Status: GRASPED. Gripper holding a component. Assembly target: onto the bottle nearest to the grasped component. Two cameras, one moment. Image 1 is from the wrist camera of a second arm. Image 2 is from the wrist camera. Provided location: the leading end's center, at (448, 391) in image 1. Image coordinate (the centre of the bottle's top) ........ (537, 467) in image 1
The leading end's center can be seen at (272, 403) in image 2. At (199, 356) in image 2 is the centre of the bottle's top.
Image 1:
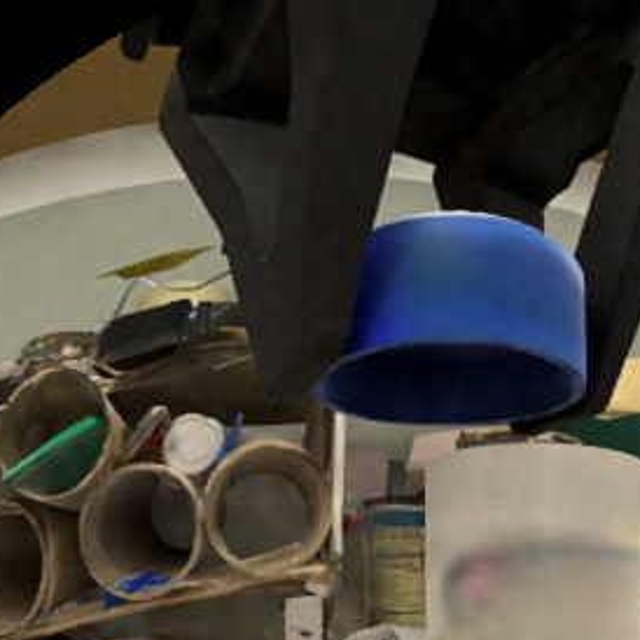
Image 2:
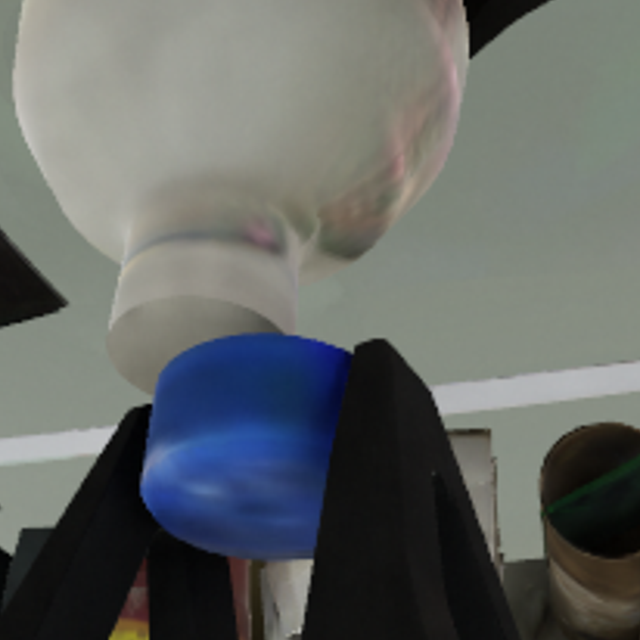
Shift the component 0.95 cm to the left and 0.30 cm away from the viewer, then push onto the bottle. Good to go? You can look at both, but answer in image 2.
Yes. It's already straight, so go ahead.
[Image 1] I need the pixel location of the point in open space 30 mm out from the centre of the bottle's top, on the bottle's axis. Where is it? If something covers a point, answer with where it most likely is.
(536, 240)
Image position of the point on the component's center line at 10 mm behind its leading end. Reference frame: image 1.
(451, 311)
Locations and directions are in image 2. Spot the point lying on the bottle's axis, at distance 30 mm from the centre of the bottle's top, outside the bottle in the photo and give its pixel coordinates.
(175, 578)
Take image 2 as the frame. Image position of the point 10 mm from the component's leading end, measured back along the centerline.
(268, 478)
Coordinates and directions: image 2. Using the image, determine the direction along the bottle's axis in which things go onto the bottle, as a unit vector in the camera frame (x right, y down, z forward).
[0.01, -0.82, 0.57]
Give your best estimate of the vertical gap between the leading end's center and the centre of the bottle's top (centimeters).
0.80 cm
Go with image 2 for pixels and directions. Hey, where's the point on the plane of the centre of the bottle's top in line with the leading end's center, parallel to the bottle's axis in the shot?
(276, 349)
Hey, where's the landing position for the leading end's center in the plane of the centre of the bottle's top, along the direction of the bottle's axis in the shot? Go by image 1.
(447, 462)
